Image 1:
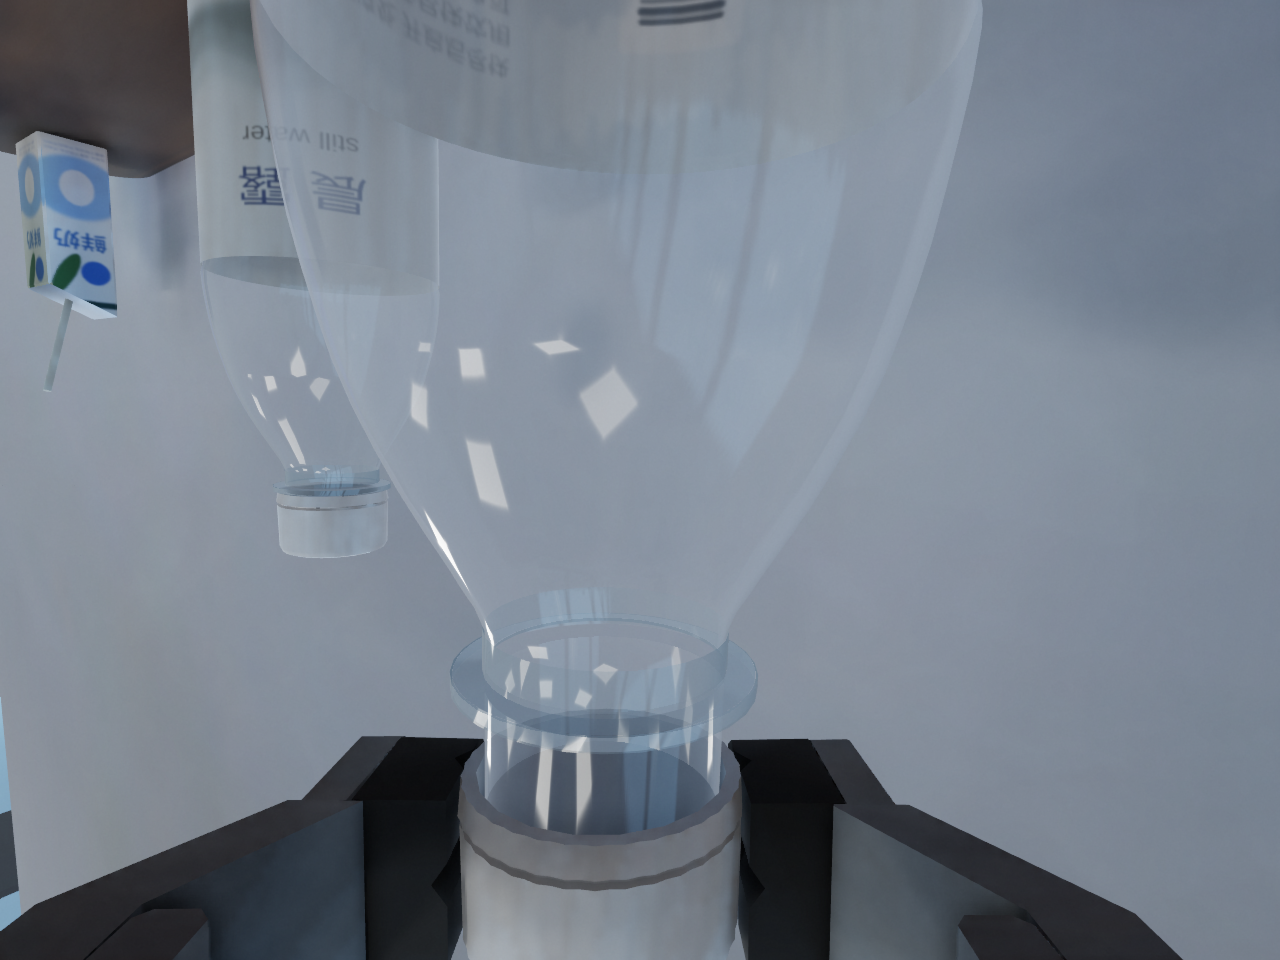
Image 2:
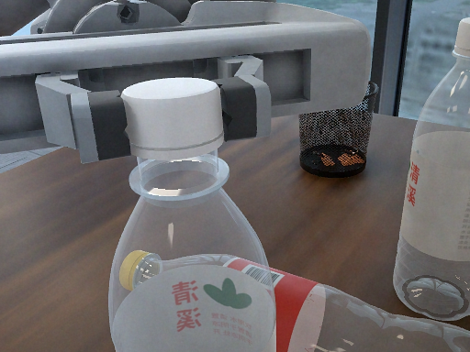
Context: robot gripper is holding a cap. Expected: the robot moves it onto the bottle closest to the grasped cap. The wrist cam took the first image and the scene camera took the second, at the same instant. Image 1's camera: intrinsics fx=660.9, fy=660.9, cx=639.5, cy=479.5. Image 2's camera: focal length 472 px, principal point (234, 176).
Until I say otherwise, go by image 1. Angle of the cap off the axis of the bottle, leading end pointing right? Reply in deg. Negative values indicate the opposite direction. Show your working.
Leading end at (602, 763)
10 mm back along its center line: (601, 849)
If it were straight, that would be at (600, 845)
The difference has a component of 1.5 px right
At about 8.81 px/mm, that's 1.5 / 8.81 = 0.2 mm
Its back end leans asin(0.2 / 10) = 1° that way, so its leading end points left
Answer: -1
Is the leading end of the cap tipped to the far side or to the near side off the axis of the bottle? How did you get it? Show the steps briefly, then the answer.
Leading end at (602, 763)
10 mm back along its center line: (601, 849)
If it were straight, that would be at (600, 845)
The difference has a component of 4.3 px to the near side
At about 5.96 px/mm, that's 4.3 / 5.96 = 0.7 mm
Its back end leans asin(0.7 / 10) = 4° that way, so its leading end points to the far side
Answer: far side
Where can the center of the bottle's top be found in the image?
(605, 678)
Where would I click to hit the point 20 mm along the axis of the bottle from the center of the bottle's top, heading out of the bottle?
(601, 845)
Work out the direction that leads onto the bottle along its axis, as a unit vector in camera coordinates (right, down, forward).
[0.03, -0.99, -0.12]
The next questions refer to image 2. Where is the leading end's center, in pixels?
(175, 143)
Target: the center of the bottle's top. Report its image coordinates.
(179, 170)
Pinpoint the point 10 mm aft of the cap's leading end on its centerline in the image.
(172, 113)
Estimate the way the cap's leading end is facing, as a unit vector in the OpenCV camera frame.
[0.04, 0.92, 0.39]
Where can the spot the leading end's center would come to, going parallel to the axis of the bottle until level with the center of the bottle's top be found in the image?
(178, 170)
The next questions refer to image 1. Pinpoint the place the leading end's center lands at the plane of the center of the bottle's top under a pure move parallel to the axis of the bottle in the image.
(604, 679)
